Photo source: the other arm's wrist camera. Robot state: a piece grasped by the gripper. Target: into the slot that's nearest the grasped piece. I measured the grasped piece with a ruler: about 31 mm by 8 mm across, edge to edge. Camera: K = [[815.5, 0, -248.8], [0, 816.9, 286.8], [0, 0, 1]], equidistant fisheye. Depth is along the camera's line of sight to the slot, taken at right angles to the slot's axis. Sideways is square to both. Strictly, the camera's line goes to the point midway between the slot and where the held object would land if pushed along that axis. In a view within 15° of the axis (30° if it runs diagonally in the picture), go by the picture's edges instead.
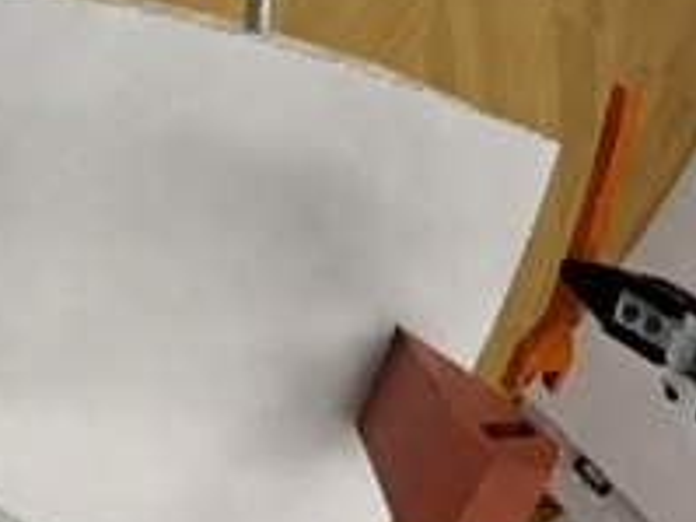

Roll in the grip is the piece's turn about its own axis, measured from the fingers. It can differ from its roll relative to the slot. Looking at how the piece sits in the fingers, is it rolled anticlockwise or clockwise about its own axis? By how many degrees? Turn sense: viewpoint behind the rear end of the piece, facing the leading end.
Clockwise, 3°

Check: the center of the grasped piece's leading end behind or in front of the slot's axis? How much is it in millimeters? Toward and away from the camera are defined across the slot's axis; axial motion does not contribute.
Unclear from this view: probably between 10.0 mm in front and 6.0 mm behind. A closer look or another angle would help.

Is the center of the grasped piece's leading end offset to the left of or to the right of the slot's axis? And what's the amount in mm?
Right, 0.2 mm
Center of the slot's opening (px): (509, 430)
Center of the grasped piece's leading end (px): (529, 389)
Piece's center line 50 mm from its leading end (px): (578, 264)
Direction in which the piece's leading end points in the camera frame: [0.00, 0.89, 0.46]
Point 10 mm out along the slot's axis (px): (520, 407)
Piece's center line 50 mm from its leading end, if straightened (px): (581, 264)
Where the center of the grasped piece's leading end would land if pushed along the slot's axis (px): (509, 430)
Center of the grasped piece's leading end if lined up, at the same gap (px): (528, 389)
